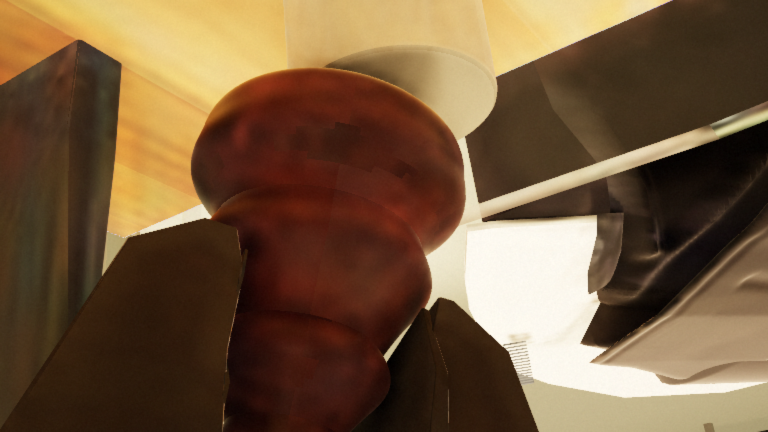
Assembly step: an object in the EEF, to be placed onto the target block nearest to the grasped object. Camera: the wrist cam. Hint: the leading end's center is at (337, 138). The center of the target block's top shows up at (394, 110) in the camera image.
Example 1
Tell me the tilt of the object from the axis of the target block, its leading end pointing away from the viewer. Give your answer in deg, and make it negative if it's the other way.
6.7
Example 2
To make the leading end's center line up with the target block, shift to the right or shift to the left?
right
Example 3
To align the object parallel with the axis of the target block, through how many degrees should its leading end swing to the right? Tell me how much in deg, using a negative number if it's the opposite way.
-12.4
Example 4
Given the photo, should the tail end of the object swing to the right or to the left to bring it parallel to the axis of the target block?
right
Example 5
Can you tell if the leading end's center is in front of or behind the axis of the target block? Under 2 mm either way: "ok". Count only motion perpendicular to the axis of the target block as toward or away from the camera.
in front
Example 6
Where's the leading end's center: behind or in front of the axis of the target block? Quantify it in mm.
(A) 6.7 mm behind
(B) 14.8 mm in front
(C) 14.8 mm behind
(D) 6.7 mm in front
D
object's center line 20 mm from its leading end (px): (311, 277)
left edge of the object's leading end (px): (222, 130)
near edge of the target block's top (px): (391, 48)
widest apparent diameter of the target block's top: 209 px
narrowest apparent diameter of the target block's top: 112 px
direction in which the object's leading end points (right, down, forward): [0.12, -0.85, 0.52]
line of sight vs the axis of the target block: 58.1°
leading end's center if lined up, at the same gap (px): (400, 157)
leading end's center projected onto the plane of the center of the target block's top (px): (333, 89)
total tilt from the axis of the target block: 14.0°
